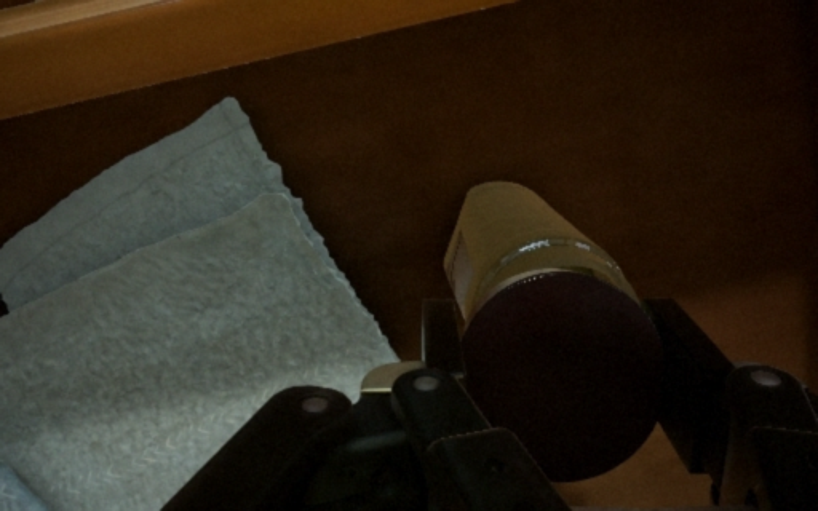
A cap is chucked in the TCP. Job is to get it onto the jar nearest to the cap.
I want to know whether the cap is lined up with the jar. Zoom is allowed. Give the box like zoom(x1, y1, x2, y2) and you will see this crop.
zoom(320, 141, 690, 511)
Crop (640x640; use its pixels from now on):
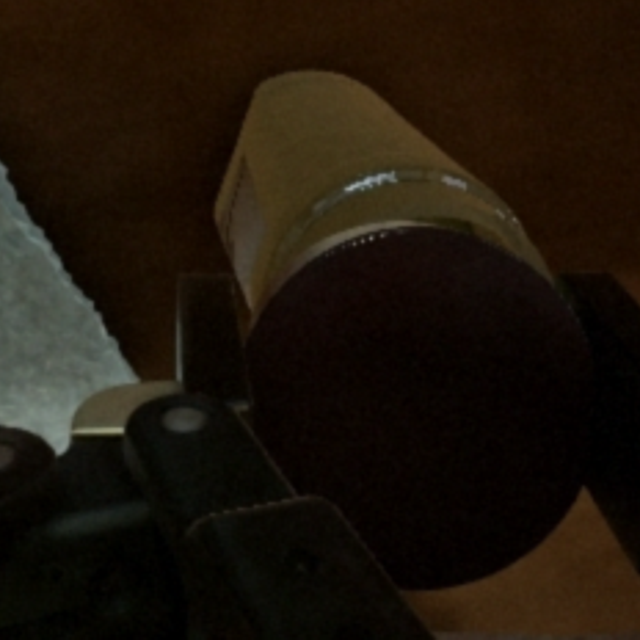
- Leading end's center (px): [399, 392]
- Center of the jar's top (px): [424, 334]
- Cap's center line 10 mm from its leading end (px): [415, 407]
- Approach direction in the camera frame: [-0.07, -0.28, 0.96]
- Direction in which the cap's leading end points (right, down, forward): [0.01, -0.02, 1.00]
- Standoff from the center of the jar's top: 12.9 mm
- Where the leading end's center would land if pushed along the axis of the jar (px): [375, 352]
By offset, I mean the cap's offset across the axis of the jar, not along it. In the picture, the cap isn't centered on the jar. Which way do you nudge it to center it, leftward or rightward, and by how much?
Rightward, 6.7 mm
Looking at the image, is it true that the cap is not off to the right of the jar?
Yes
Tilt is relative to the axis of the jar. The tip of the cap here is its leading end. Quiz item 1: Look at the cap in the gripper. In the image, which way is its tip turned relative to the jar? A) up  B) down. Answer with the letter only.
B
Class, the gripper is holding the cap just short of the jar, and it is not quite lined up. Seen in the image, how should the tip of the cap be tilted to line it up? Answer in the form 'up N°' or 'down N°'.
up 15.1°
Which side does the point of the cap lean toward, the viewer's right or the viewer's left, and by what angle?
The viewer's right, 4.2°
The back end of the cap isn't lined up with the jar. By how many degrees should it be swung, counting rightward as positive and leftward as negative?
+4.2°
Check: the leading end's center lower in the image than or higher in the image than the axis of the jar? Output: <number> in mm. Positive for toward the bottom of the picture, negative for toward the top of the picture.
2.5
